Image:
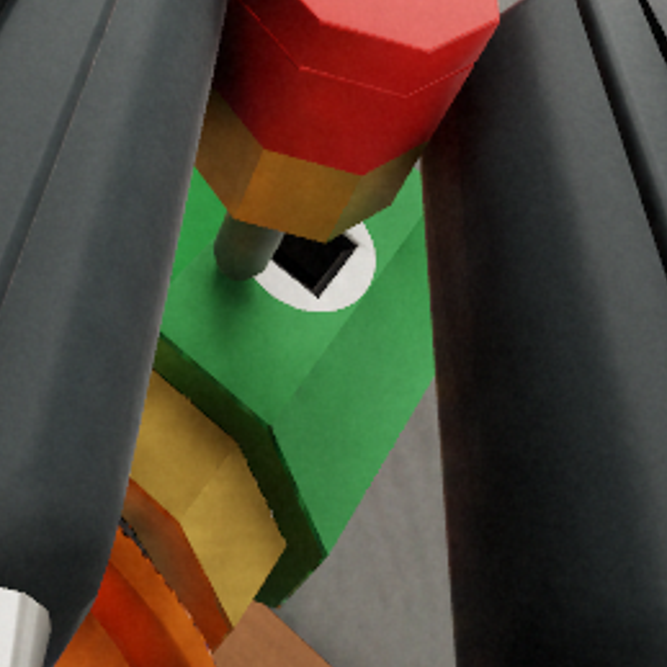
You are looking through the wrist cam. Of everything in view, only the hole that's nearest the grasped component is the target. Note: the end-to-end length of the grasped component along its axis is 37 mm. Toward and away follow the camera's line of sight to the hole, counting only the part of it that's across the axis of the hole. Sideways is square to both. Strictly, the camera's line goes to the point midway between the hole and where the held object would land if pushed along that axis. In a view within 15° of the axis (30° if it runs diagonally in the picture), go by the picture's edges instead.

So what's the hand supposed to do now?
Move the grasped component 4.7 mm to the right and 6.0 mm further from the camera. Then slide it straight in.
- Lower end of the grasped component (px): (236, 263)
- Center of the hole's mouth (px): (307, 244)
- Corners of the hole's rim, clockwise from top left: (298, 200), (355, 244), (317, 292), (258, 244)
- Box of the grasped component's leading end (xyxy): [210, 240, 262, 288]
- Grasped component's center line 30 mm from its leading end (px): (344, 24)
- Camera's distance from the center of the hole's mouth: 9.5 cm
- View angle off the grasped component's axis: 34°
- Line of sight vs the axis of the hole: 38°
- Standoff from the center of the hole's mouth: 0.6 mm
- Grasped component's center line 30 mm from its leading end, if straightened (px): (354, 24)
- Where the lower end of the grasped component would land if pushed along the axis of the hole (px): (234, 267)
